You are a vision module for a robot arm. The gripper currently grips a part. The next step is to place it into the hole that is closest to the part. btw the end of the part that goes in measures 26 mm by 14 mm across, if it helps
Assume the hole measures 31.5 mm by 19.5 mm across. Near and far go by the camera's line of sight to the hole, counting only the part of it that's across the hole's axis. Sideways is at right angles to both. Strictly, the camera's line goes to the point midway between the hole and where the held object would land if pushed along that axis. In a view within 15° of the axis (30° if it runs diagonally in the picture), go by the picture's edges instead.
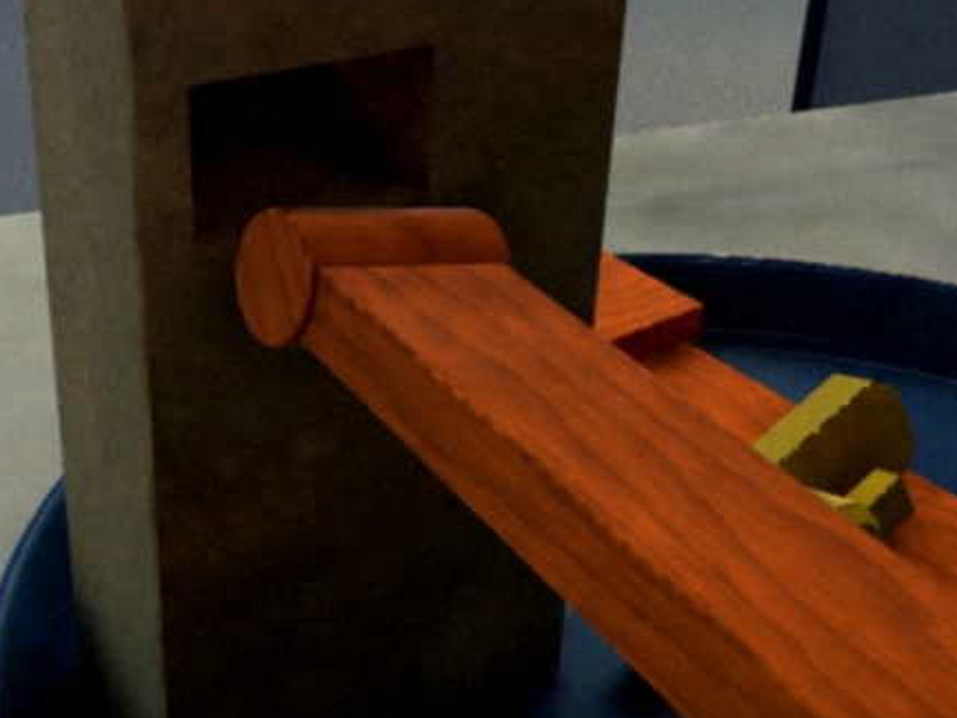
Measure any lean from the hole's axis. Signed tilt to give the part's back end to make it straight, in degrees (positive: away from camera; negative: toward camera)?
-5°
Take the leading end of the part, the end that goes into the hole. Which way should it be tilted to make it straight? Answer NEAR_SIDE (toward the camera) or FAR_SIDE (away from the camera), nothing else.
FAR_SIDE
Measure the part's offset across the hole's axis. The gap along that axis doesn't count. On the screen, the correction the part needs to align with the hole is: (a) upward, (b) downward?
(a) upward
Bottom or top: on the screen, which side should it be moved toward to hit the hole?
top
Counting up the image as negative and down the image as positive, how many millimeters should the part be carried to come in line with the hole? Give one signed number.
-8 mm
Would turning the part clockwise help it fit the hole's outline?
No.
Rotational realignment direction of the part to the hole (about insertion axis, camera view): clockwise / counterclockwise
counterclockwise
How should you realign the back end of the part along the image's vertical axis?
Tilt it up
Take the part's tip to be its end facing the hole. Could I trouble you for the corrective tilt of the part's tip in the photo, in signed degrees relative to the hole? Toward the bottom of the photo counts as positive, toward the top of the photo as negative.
+2°
